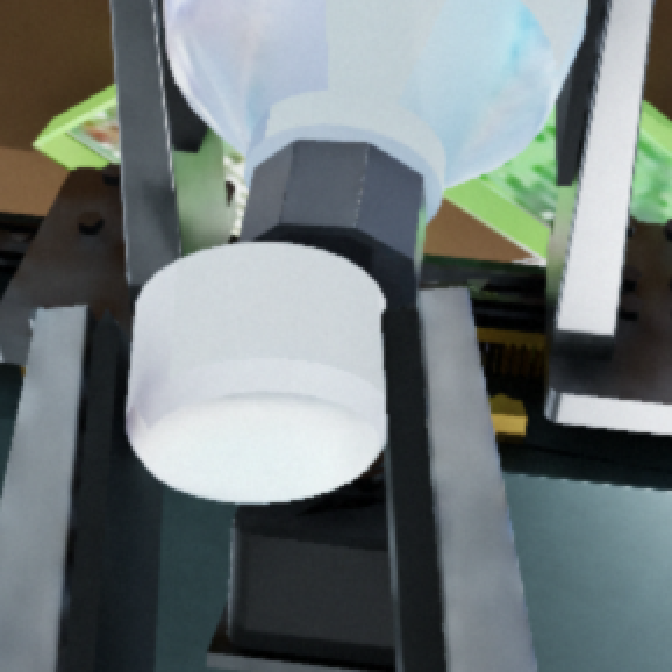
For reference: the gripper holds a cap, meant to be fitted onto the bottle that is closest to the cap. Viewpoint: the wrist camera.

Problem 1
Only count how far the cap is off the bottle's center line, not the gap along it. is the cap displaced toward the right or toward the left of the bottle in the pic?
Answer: toward the left

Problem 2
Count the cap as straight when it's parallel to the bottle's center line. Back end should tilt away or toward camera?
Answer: away

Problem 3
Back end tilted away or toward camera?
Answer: toward

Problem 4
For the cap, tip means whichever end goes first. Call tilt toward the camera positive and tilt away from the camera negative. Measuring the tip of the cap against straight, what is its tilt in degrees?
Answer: -5.3°

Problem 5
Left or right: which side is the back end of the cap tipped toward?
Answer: Right

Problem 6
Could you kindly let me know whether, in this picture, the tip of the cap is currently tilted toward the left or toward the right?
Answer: The tip is tilted toward the left.

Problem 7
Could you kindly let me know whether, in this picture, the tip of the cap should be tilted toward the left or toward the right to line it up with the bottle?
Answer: The tip should be tilted toward the right.
